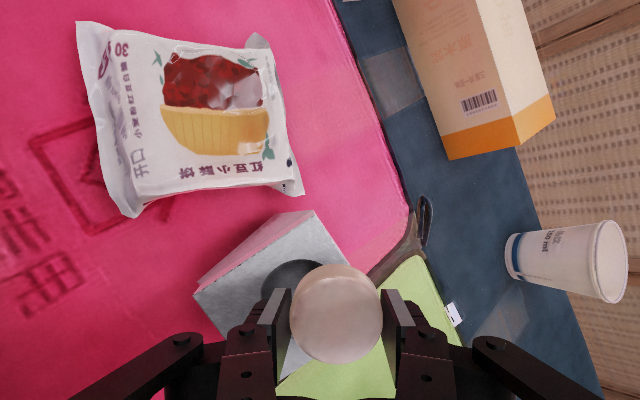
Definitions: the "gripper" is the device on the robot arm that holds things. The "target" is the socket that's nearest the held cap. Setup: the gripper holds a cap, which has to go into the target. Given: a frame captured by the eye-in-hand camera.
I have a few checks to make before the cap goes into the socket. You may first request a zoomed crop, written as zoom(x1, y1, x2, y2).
zoom(220, 170, 450, 400)
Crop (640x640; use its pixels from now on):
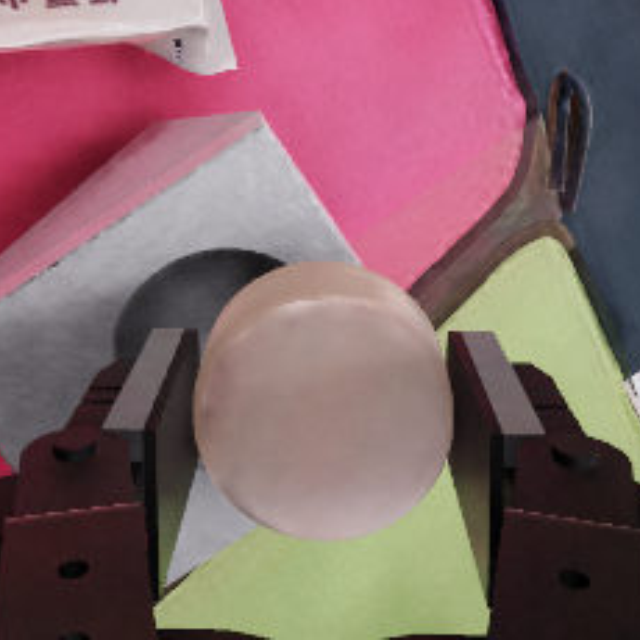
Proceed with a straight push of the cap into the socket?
Not yet. Swing the cap's rear end 7° right, pivoting on its leading end. Shift the cap 16.2 mm left. Then guide it straight in.
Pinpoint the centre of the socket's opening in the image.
(225, 361)
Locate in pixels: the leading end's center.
(323, 377)
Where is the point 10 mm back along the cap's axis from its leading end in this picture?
(322, 404)
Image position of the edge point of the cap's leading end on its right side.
(444, 362)
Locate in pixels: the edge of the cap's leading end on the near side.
(305, 260)
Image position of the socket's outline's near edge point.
(207, 249)
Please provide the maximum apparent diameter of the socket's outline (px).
233
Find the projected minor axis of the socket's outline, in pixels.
221
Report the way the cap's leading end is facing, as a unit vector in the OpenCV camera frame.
[0.06, -0.11, 0.99]
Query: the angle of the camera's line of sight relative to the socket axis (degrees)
22
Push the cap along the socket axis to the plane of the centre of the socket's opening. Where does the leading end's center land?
(314, 345)
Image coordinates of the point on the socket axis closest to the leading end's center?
(227, 395)
